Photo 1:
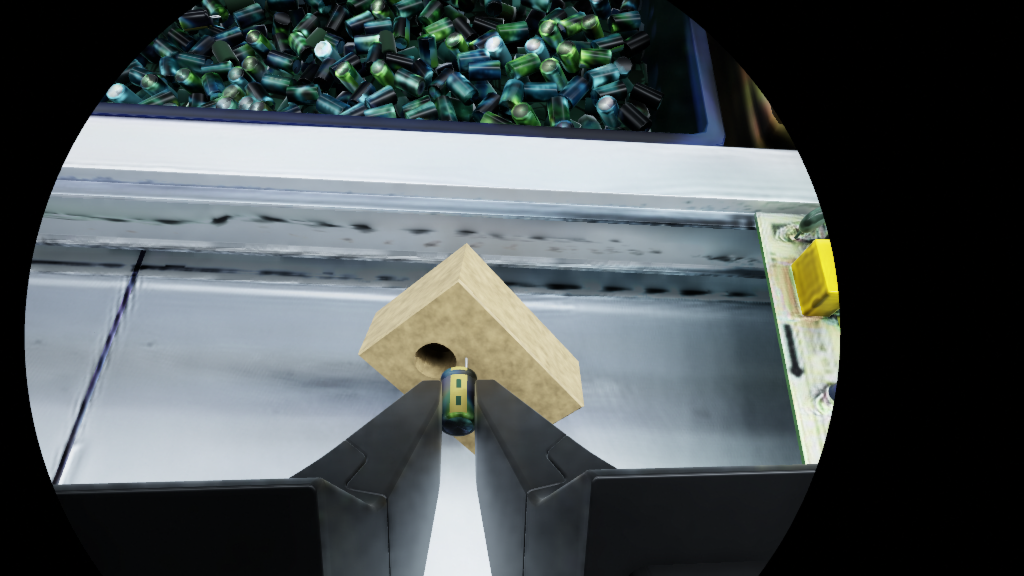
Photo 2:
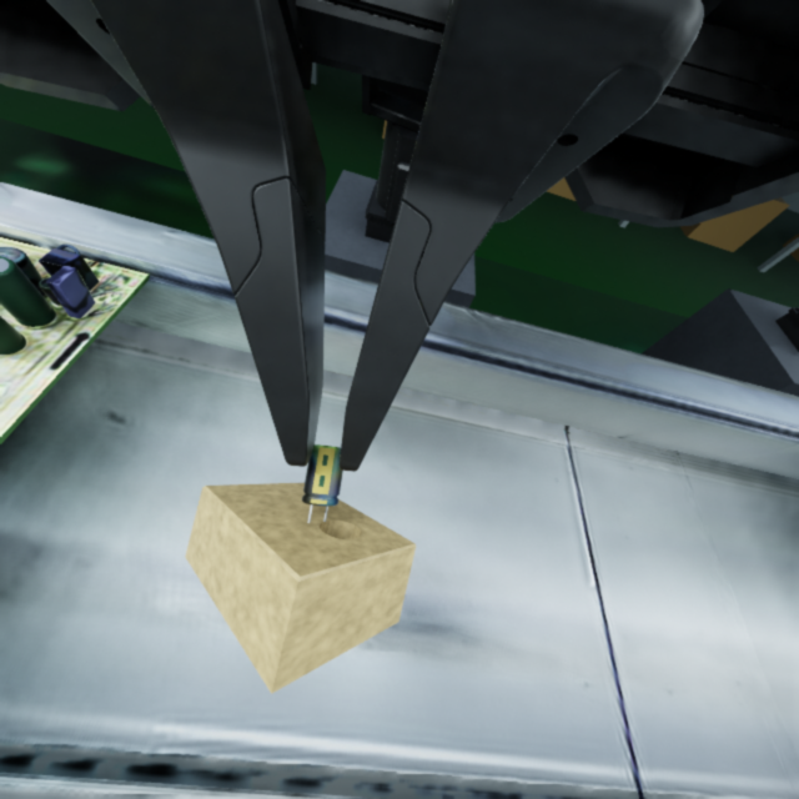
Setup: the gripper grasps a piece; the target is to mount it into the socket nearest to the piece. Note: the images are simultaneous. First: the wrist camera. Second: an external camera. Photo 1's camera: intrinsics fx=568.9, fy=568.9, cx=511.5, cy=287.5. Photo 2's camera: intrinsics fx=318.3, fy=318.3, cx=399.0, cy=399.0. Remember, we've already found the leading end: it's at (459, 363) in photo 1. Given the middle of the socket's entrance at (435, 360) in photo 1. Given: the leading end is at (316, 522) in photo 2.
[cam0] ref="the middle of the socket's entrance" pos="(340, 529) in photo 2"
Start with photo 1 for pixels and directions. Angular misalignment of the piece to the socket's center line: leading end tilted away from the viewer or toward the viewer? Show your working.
If it were straight, the piece would be seen about 38° from end-on
It's seen about 49° from end-on
Its tail end leans 49 - 38 = 11° away from the viewer, so its leading end points toward the viewer
=> toward

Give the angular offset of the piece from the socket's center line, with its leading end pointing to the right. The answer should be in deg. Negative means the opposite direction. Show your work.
Leading end at (459, 363)
10 mm back along its center line: (458, 397)
If it were straight, that would be at (454, 391)
The difference has a component of 5.6 px to the right
At about 4.58 px/mm, that's 5.6 / 4.58 = 1.2 mm
Its tail end leans asin(1.2 / 10) = 7° that way, so its leading end points to the left
=> -7

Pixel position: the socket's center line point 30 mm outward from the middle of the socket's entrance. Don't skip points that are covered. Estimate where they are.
(412, 457)

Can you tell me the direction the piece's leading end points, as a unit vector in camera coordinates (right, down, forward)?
[-0.06, -0.66, 0.75]

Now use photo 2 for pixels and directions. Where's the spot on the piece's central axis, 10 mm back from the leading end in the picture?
(323, 477)

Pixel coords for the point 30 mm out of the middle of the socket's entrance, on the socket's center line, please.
(370, 402)

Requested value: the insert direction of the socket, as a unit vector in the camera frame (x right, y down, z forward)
[-0.23, 0.97, -0.03]

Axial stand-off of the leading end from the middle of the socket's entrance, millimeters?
0.5 mm

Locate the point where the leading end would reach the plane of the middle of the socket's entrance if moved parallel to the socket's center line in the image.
(316, 524)

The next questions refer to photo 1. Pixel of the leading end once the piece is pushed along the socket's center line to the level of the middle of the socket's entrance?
(459, 362)

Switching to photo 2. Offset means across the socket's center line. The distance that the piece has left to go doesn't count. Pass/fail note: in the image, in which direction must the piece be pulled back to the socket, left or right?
Right

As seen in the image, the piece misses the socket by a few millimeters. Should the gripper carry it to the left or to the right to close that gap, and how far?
To the right, 5.7 mm
